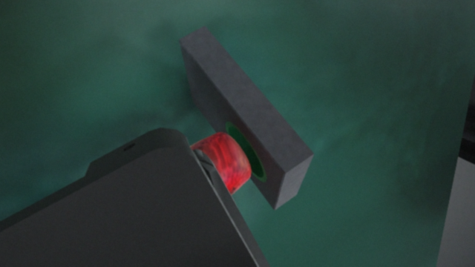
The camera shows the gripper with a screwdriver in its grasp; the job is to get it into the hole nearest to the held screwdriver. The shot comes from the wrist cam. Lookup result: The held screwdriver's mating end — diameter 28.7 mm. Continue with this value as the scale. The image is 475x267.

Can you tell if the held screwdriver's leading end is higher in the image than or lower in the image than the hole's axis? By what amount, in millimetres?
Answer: higher, 1.8 mm

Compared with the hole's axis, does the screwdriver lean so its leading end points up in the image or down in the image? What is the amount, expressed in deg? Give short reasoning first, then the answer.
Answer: Leading end at (236, 153)
10 mm back along its center line: (219, 164)
If it were straight, that would be at (219, 164)
The difference has a component of 0.5 px down in the image
At about 2.14 px/mm, that's 0.5 / 2.14 = 0.2 mm
Its back end leans asin(0.2 / 10) = 1° that way, so its leading end points up in the image
So: up, 1°

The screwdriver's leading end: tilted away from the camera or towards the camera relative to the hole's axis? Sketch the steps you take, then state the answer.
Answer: If it were straight, the screwdriver would be seen about 78° from end-on
It's seen about 73° from end-on
Its back end leans 78 - 73 = 5° towards the camera, so its leading end points away from the camera
So: away
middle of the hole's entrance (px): (245, 152)
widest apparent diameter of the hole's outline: 60 px
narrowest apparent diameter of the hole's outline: 14 px
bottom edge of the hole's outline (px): (261, 177)
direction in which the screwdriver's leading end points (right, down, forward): [0.79, -0.52, 0.32]
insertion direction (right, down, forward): [0.82, -0.52, 0.24]
